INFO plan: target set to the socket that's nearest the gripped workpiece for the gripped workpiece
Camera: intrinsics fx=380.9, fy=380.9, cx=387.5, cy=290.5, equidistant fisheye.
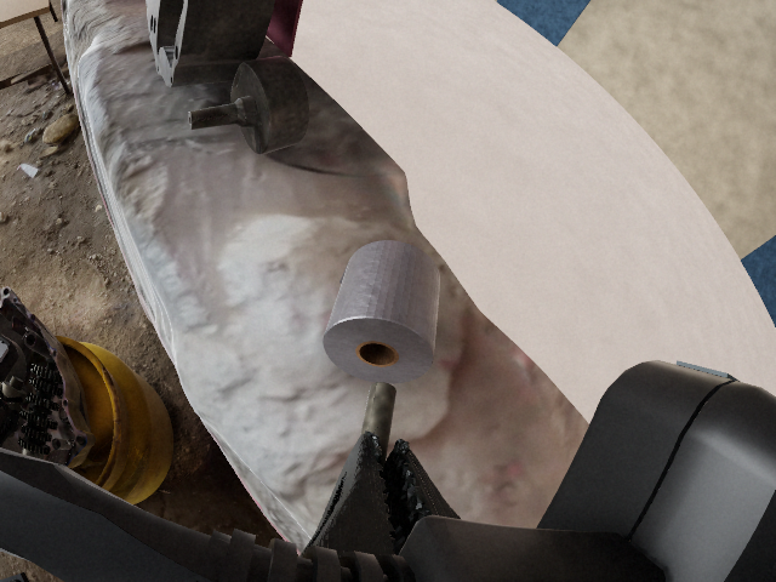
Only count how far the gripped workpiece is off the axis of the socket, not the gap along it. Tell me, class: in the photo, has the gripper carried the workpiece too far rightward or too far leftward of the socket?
It has carried it too far rightward.

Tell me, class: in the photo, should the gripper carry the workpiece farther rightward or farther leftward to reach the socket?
It should carry it farther leftward.

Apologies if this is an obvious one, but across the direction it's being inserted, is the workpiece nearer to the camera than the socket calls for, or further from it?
further
